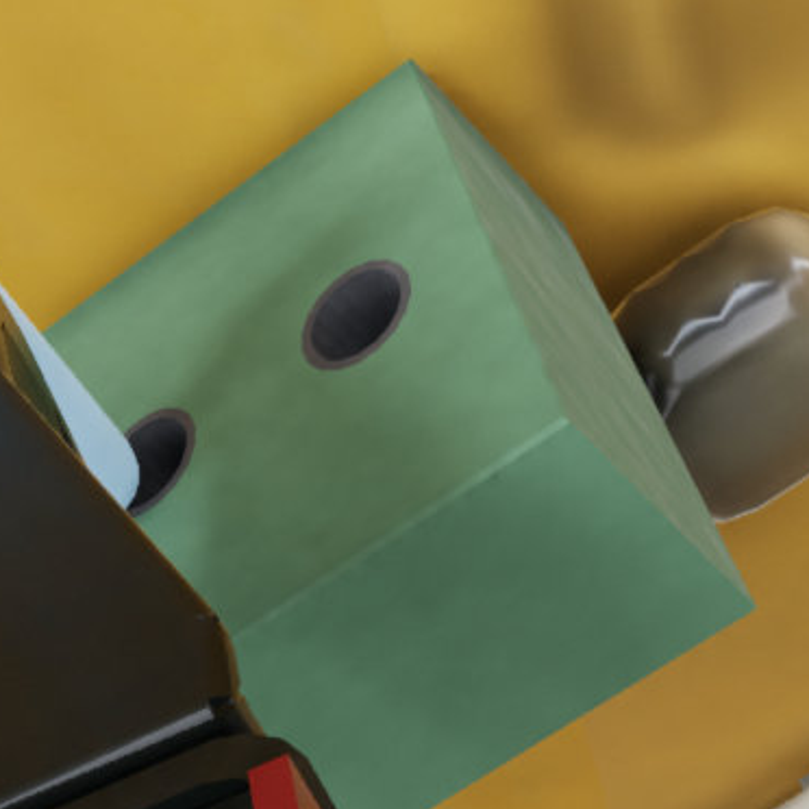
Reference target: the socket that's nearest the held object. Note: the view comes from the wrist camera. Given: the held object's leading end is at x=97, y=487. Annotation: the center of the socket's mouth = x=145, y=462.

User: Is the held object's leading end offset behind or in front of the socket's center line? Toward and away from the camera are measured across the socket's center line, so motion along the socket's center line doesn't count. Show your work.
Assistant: Leading end at x=97, y=487, socket at x=145, y=462
Gap along the axis ≈ 5.4 mm
Pushed straight in, it lands at x=125, y=508
Its miss has a component of 11.4 px toward the viewer
Scale that way ≈ 4.33 px/mm
Offset = 11.4 / 4.33 = 2.6 mm
Answer: In front

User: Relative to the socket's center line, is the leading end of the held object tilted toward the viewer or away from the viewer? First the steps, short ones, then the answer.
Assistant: If it were straight, the held object would be seen about 56° from end-on
It's seen about 35° from end-on
Its rear end leans 56 - 35 = 21° toward the viewer, so its leading end points away from the viewer
Answer: Away

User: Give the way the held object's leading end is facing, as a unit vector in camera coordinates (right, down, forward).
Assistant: [0.33, 0.63, 0.71]

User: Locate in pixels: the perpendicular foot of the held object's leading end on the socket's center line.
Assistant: x=118, y=441
